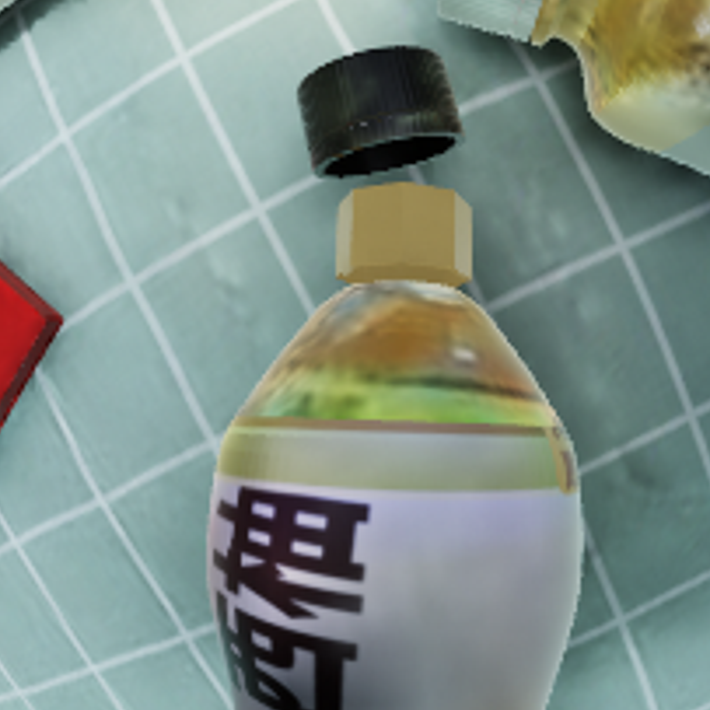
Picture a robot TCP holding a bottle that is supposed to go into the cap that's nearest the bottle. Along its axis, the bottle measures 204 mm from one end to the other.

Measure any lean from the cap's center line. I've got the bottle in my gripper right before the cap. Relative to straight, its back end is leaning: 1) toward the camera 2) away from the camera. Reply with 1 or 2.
1

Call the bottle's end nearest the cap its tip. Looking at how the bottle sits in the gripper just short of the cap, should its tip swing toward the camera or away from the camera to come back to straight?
Its tip should swing 12° toward the camera.

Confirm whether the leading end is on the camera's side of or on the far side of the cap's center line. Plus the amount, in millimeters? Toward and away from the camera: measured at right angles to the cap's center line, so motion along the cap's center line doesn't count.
Hard to tell from this view: probably between 4 mm to the camera's side and 10 mm to the far side. I'd look again from closer, or from another side.

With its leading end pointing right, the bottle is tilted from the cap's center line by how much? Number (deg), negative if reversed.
14

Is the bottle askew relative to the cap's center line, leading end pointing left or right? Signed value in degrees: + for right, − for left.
14

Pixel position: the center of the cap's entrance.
[389, 156]

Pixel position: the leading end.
[404, 206]

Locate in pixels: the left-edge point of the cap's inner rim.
[323, 173]

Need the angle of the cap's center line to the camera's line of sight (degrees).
78 deg

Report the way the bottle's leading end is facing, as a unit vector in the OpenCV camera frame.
[0.03, -1.00, 0.03]

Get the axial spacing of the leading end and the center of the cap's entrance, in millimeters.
11 mm

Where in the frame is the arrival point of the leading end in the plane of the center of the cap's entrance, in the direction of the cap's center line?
[391, 153]

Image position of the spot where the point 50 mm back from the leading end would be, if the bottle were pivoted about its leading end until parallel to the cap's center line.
[460, 455]

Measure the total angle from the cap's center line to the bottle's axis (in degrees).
18 deg

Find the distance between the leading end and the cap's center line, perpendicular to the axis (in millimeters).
3 mm
